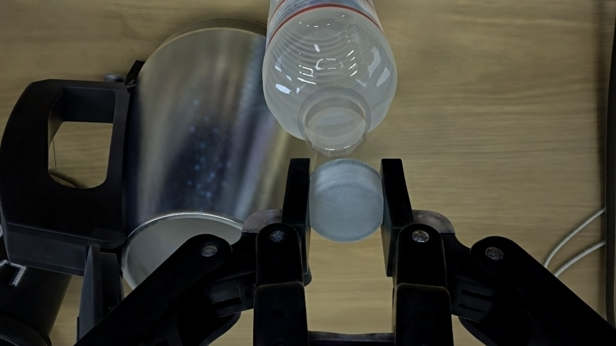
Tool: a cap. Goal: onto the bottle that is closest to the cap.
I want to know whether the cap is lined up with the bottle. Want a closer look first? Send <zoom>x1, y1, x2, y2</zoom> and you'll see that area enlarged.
<zoom>280, 80, 450, 250</zoom>
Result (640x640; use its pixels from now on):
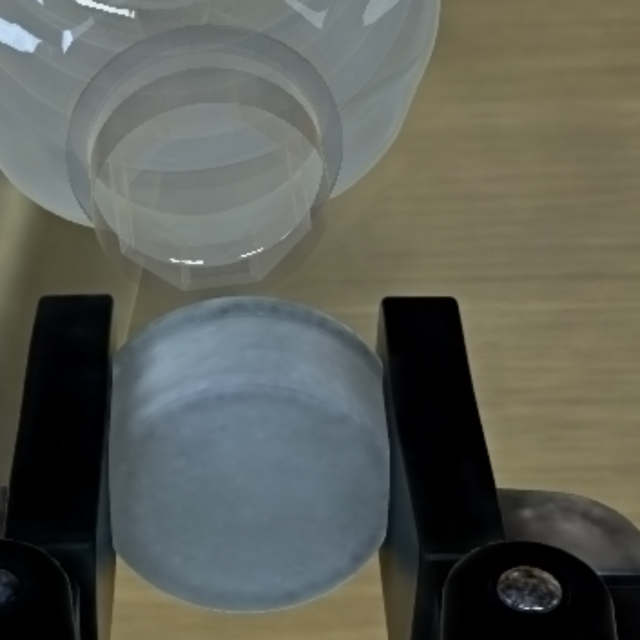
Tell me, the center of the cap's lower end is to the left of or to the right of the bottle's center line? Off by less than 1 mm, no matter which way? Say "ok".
ok
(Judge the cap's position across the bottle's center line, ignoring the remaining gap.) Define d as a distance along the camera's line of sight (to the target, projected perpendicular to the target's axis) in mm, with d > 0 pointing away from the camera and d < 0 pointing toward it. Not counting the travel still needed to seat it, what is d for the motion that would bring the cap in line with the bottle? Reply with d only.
-4.4
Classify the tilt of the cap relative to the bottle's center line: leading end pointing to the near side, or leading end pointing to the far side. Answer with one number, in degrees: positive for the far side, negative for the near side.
4
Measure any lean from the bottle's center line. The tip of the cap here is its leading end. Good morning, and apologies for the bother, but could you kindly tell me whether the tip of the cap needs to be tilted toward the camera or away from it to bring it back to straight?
Toward
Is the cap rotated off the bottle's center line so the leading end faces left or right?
right
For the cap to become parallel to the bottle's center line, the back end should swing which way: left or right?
right
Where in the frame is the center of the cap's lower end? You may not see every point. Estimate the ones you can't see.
(243, 425)
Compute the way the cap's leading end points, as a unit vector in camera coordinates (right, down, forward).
[0.04, -0.55, 0.84]
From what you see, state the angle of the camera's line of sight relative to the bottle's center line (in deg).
33 degrees
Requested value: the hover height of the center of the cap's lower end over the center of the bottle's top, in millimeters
30.9 mm
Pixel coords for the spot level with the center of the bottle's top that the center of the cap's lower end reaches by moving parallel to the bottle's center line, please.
(219, 242)
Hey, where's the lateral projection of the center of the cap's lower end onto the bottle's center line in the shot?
(235, 389)
